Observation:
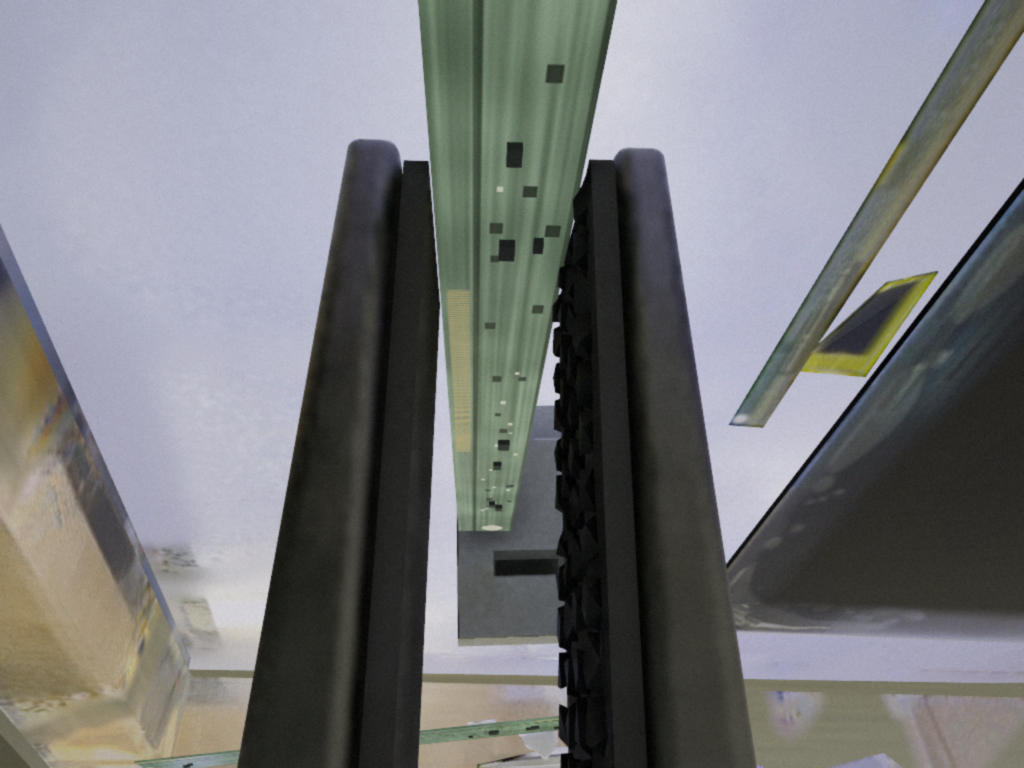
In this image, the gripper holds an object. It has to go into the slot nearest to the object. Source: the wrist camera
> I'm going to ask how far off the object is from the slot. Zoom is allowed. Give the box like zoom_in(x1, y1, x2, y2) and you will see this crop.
zoom_in(350, 380, 620, 650)
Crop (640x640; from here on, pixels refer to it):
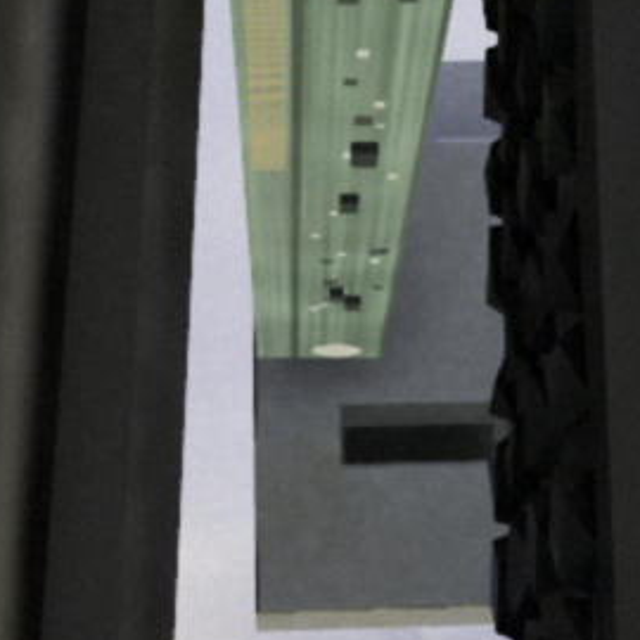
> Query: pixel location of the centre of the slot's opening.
(425, 432)
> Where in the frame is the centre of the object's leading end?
(319, 352)
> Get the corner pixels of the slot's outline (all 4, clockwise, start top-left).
(339, 404), (508, 400), (512, 460), (341, 464)
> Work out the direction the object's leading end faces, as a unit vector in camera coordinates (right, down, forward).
[-0.05, 0.39, 0.92]
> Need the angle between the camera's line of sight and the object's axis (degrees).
13
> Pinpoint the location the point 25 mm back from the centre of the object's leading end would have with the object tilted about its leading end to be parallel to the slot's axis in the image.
(328, 292)
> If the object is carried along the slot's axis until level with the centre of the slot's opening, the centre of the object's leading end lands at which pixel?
(317, 367)
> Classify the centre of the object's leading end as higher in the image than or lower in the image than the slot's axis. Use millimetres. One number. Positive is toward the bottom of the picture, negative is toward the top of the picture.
-6.4
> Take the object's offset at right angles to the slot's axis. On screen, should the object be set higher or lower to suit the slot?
lower
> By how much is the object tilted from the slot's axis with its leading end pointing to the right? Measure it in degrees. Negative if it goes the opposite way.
1
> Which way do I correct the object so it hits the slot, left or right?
right
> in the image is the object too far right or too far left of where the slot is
too far left
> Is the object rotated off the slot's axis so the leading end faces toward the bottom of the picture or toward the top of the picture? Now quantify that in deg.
1° down
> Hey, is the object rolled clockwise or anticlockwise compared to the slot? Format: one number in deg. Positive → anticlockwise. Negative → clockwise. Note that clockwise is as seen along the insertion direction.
-2
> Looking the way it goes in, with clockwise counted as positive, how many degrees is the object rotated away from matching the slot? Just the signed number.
+2
